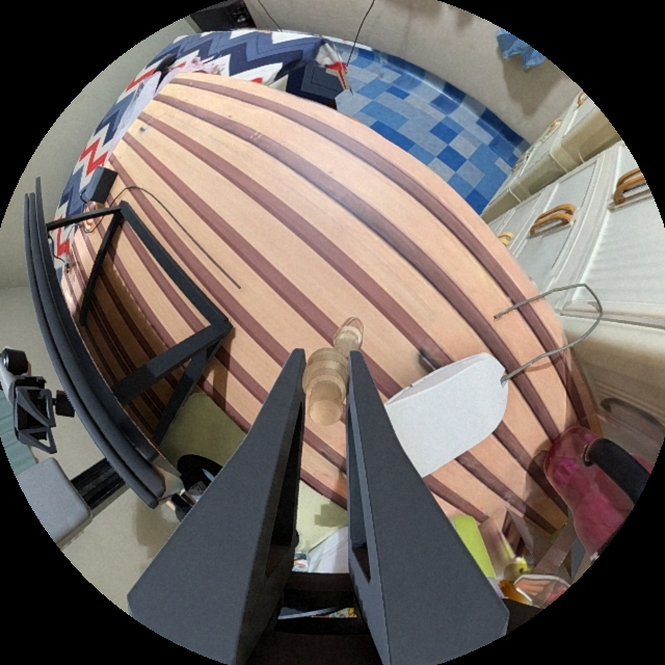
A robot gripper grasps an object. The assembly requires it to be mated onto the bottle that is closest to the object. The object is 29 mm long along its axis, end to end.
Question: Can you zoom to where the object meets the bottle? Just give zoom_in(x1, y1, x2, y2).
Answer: zoom_in(270, 300, 400, 430)
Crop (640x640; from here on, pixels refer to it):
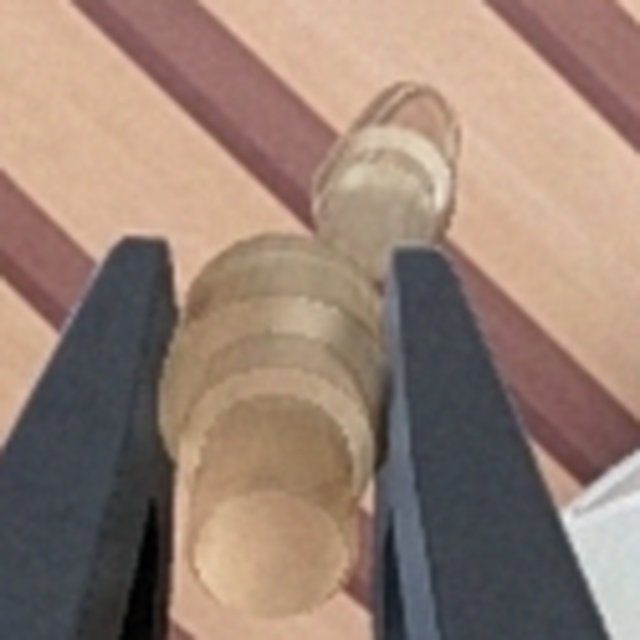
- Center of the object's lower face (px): [282, 331]
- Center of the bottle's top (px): [374, 221]
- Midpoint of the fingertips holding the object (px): [280, 288]
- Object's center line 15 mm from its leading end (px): [277, 426]
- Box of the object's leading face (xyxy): [180, 233, 384, 423]
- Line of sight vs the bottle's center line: 12 degrees
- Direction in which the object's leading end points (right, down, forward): [0.00, -0.21, 0.98]
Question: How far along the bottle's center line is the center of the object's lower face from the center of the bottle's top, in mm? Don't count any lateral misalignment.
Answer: Can't tell exactly when looking along the axis: probably 19 to 30 mm. A look from the side would help.
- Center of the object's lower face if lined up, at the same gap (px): [342, 296]
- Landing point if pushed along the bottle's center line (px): [328, 249]
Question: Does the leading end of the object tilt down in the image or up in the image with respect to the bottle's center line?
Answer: Up
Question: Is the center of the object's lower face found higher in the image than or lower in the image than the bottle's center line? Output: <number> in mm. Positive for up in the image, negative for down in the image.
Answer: -2.6
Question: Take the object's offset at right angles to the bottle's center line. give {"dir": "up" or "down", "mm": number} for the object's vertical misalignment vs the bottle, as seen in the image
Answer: {"dir": "down", "mm": 2.6}
